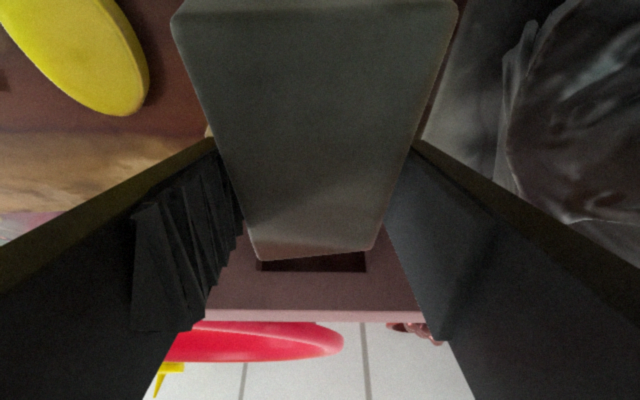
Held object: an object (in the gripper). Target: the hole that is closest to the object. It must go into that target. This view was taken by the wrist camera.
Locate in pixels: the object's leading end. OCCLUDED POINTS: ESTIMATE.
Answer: [313, 238]
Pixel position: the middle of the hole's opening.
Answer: [313, 250]
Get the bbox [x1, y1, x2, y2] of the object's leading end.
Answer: [258, 217, 371, 263]
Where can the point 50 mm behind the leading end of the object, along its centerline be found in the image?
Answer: [313, 145]
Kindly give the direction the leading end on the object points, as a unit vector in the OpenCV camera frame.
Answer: [-0.02, 0.63, 0.78]
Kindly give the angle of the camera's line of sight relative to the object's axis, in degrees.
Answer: 30°
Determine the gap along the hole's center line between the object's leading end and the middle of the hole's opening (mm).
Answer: 4.9 mm
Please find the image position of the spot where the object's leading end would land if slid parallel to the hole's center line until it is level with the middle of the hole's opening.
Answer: [313, 243]
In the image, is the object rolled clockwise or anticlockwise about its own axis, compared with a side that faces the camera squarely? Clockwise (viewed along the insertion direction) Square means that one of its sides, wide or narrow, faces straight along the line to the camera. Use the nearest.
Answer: anticlockwise
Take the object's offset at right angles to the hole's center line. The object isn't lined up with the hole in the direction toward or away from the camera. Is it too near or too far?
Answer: Too far
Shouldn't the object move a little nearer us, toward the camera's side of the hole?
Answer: Yes
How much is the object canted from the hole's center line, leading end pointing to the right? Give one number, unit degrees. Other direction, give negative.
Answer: 0
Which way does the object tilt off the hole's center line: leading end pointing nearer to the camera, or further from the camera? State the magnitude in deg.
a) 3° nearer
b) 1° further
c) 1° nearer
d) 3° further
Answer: a
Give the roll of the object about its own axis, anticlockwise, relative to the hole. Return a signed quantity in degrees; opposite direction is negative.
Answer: +7
